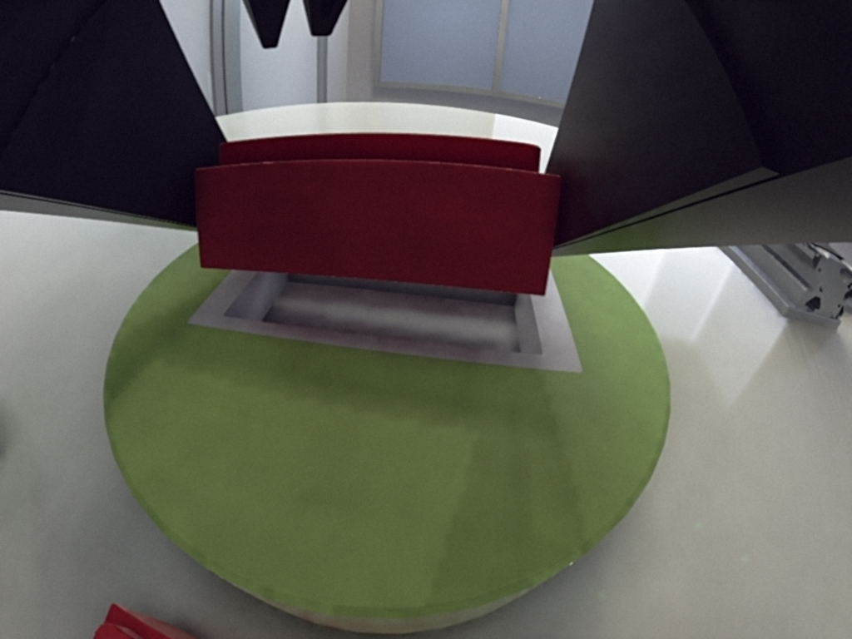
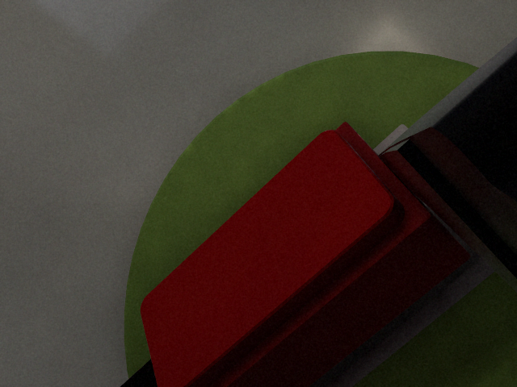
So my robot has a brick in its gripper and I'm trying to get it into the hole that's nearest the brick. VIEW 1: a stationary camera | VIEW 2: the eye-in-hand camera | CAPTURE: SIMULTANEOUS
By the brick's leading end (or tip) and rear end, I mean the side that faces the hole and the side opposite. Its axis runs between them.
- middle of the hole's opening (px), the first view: (386, 287)
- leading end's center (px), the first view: (373, 258)
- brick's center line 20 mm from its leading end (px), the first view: (377, 159)
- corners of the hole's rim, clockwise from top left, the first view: (282, 243), (524, 267), (543, 355), (222, 316)
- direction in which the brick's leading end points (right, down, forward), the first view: [-0.06, 0.93, 0.37]
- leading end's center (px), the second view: (314, 299)
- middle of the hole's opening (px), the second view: (330, 290)
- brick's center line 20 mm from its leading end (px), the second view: (260, 268)
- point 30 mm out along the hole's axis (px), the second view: (275, 271)
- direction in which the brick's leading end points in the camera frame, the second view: [0.61, 0.44, 0.66]
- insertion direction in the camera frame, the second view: [0.46, 0.27, 0.84]
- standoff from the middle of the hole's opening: 7.9 mm
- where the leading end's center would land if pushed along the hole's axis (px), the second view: (326, 302)
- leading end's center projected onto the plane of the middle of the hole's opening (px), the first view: (374, 290)
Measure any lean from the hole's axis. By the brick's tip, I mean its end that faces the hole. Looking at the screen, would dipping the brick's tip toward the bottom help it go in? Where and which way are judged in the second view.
No
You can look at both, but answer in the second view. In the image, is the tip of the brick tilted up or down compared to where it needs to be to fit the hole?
down
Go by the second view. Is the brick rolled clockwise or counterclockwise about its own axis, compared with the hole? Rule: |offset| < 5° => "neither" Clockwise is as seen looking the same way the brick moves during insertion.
neither
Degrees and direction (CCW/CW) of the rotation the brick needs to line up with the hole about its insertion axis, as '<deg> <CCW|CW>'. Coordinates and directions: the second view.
2 CCW
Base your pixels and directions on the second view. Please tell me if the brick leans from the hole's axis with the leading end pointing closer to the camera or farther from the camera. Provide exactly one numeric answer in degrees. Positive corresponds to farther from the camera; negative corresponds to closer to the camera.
-15
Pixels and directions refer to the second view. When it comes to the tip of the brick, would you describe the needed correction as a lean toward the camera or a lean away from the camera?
Away
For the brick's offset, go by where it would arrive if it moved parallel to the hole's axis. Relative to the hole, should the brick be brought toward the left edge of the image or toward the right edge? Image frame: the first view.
It should be brought toward the right edge.
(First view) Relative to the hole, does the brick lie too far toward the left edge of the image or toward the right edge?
It lies too far toward the left edge.
